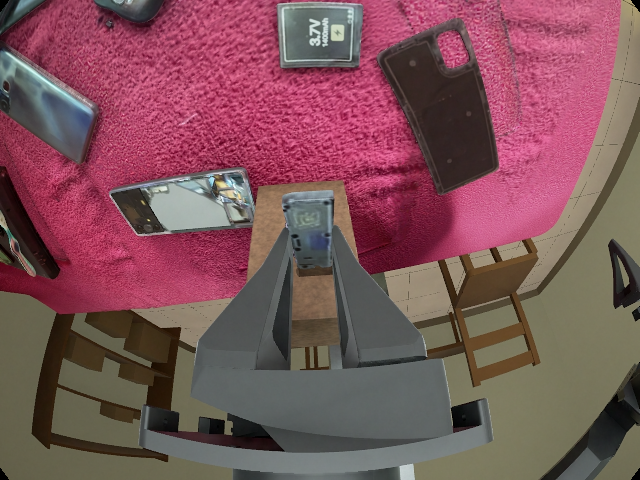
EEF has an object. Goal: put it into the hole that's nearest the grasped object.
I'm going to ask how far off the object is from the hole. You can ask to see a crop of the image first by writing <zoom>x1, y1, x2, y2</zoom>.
<zoom>210, 120, 410, 320</zoom>
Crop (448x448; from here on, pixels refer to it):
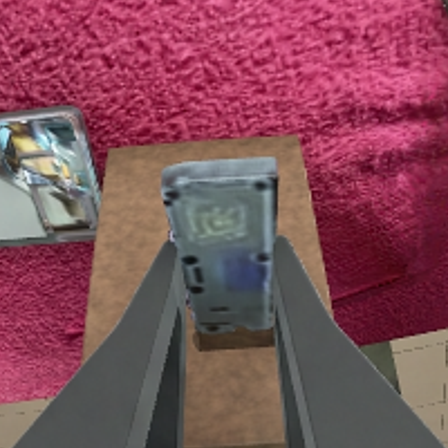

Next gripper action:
Swing the object's back end 7.9 deg away from the camera, pivoting on its leading end. Shift the object 6.8 mm away from the camera. Then slide it straight in.

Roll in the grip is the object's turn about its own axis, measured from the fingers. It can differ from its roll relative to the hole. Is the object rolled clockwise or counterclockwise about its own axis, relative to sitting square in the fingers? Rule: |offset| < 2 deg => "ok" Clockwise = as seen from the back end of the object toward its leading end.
ok
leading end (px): [234, 326]
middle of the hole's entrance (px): [236, 336]
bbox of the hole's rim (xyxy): [192, 321, 282, 351]
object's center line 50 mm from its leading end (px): [221, 220]
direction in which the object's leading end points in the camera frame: [0.04, 0.51, 0.86]
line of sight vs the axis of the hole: 32.6 deg
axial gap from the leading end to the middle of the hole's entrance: 15.9 mm
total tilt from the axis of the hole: 8.0 deg
